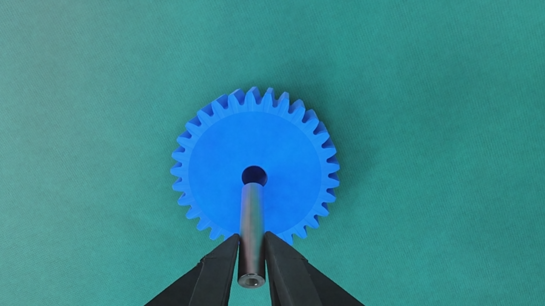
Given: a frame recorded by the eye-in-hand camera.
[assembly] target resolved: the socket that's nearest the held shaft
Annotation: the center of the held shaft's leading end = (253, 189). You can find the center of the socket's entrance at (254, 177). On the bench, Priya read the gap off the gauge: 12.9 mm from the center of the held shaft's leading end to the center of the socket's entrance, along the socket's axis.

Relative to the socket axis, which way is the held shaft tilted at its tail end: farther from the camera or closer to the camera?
Farther

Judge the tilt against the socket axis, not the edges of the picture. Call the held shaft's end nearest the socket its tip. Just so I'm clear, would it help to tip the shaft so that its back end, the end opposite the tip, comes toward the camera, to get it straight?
Yes

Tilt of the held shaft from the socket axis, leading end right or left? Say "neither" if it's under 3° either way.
Left

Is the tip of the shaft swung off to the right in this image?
No.

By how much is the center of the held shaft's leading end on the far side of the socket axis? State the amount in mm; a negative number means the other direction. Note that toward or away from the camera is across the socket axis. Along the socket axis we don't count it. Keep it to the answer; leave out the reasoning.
2

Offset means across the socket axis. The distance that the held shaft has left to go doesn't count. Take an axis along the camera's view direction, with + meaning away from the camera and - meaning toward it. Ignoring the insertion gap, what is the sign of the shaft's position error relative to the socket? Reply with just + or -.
+
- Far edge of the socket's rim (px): (251, 188)
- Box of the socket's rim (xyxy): [242, 166, 266, 188]
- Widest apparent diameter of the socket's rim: 24 px
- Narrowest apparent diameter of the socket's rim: 23 px
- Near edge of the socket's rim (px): (257, 166)
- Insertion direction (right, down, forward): [0.04, -0.28, 0.96]
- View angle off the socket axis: 20.9°
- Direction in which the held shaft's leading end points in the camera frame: [-0.03, -0.65, 0.76]
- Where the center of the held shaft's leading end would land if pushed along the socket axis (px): (255, 181)
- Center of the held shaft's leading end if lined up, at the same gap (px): (252, 185)
